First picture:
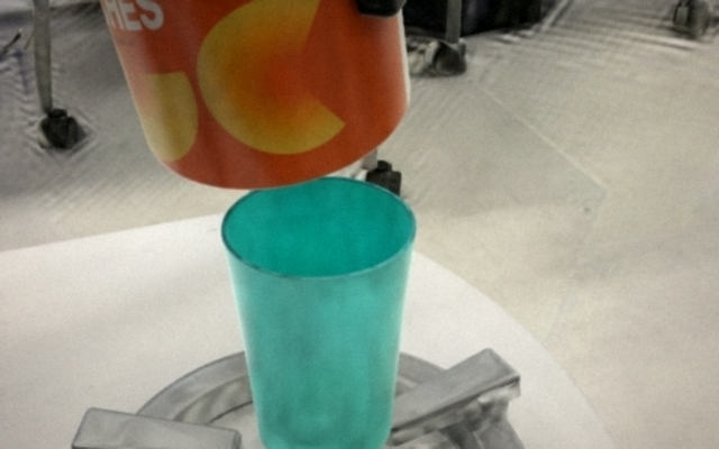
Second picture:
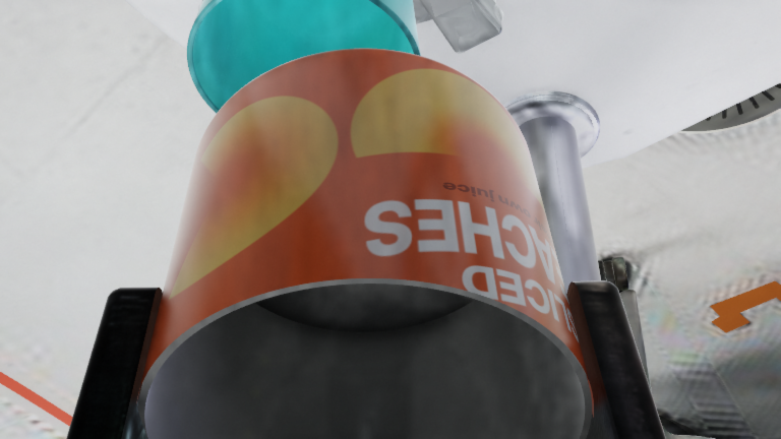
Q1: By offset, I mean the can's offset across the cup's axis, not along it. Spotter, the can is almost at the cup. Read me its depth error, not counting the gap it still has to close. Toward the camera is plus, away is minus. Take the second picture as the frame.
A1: -4.7 mm

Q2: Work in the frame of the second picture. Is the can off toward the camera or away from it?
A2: away

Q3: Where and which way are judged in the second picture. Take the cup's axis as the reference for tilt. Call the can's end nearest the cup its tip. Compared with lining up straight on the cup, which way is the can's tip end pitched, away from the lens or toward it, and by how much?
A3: Away from the lens, 12°

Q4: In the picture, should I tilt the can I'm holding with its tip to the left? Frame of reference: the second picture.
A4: No

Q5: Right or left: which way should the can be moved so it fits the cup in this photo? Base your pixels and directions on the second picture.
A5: left
